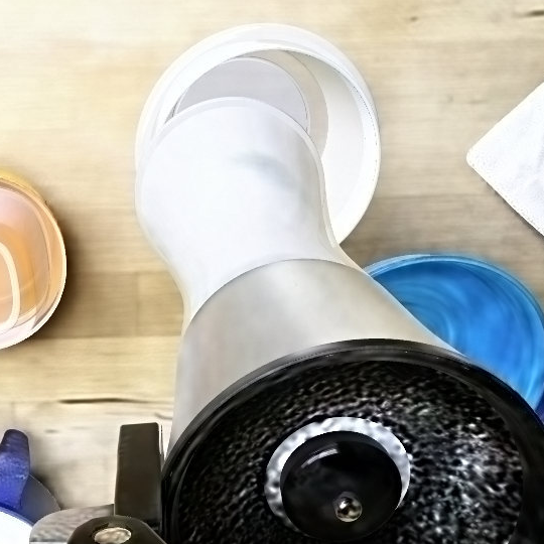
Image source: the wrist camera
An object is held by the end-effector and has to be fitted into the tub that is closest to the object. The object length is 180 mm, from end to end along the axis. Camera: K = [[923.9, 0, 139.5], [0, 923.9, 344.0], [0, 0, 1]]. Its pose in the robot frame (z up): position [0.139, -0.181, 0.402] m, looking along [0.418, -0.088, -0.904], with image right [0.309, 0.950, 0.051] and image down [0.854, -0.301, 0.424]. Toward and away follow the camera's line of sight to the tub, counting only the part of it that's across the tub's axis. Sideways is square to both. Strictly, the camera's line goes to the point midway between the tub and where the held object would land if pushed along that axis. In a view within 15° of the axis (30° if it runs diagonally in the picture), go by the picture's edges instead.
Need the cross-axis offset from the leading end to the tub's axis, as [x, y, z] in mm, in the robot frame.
[8.1, 18.3, 0.0]

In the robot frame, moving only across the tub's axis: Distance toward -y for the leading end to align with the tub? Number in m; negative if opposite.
-0.0183

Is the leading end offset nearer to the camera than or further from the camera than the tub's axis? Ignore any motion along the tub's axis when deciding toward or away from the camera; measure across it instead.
Nearer

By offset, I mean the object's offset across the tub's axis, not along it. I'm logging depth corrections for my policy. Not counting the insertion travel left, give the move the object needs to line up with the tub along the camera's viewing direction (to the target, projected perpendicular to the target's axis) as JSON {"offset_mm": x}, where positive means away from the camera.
{"offset_mm": 12.4}

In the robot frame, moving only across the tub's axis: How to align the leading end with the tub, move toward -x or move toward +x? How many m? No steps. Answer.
+x, 0.0081 m

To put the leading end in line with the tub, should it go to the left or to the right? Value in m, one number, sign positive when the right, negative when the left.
0.0157

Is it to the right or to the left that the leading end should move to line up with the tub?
Right

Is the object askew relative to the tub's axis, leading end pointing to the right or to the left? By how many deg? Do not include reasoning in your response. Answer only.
Right, 2 degrees

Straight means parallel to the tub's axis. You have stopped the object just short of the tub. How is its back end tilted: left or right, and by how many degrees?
Left, 2°
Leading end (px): [228, 192]
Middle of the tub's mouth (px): [267, 167]
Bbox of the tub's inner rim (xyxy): [156, 49, 377, 273]
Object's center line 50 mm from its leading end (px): [248, 243]
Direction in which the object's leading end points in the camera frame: [-0.02, -0.43, 0.90]
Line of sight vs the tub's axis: 18 degrees
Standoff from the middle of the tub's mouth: 0.0402 m
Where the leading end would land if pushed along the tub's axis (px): [213, 162]
